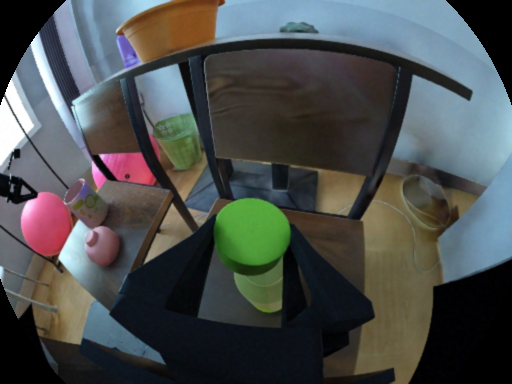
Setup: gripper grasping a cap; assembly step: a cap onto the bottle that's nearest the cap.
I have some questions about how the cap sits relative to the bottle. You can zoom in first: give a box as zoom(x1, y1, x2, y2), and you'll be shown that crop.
zoom(210, 180, 340, 310)
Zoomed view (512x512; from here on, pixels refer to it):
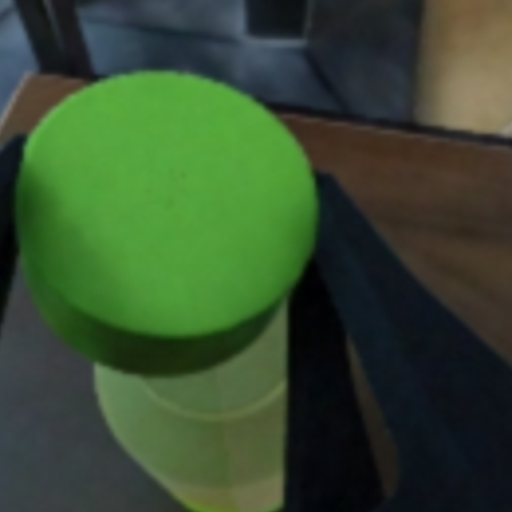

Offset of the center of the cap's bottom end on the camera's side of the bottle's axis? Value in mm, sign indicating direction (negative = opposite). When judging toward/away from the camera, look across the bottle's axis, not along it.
-3

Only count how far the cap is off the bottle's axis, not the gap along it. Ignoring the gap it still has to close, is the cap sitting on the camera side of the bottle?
No

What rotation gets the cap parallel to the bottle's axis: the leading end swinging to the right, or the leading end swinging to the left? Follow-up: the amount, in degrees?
12.1° right

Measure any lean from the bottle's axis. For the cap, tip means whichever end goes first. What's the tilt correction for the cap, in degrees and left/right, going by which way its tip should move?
12.1° right

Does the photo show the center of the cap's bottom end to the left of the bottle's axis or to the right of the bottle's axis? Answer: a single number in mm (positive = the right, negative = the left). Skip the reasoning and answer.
-7

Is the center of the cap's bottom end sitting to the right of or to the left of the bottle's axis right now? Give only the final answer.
left

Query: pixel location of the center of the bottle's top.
[212, 323]

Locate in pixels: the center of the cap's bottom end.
[156, 249]

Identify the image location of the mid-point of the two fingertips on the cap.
[167, 180]

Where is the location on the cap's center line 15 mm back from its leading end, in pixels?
[165, 210]

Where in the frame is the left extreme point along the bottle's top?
[123, 344]

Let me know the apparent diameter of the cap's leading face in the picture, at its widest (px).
268

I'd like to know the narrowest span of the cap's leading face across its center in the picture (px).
237

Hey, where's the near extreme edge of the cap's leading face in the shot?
[186, 376]

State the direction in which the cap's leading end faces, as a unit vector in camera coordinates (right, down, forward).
[-0.11, 0.66, 0.75]

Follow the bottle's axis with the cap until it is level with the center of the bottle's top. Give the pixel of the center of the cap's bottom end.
[178, 319]

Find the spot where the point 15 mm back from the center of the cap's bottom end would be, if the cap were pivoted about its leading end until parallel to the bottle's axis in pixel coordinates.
[145, 212]

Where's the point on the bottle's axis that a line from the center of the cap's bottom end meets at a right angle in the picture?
[199, 254]
